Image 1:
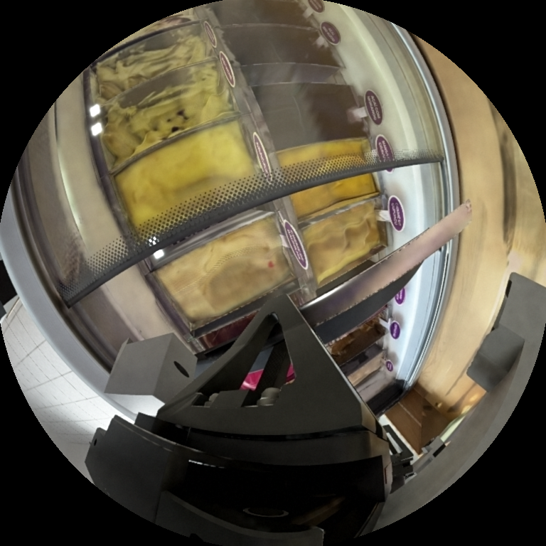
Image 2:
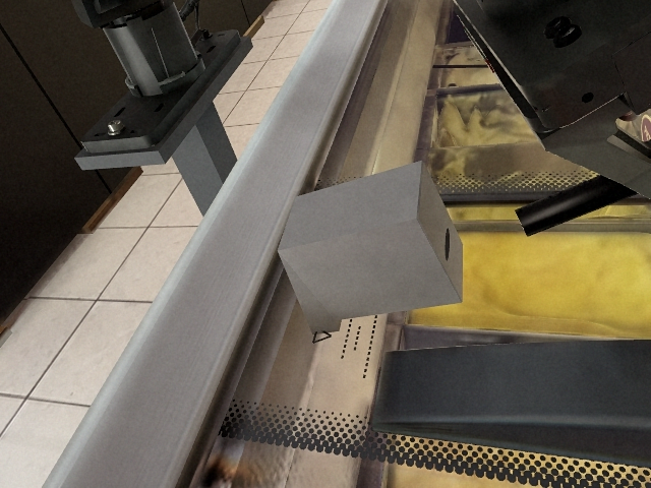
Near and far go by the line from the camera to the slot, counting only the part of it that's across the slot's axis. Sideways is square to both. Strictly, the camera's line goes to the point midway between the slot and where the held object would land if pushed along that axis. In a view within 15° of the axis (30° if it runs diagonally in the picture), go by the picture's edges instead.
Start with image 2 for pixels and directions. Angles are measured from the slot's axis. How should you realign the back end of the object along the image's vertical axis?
Tilt it down
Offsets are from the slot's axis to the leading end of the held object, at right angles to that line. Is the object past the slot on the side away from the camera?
Yes
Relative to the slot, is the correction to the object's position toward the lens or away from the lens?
Toward the lens
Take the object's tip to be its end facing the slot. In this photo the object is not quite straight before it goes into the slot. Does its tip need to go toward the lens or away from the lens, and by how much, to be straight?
Away from the lens, 8°
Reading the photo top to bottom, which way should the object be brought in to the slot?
Toward the bottom
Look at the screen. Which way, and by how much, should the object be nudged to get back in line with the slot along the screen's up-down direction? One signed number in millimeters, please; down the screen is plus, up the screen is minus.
+2 mm
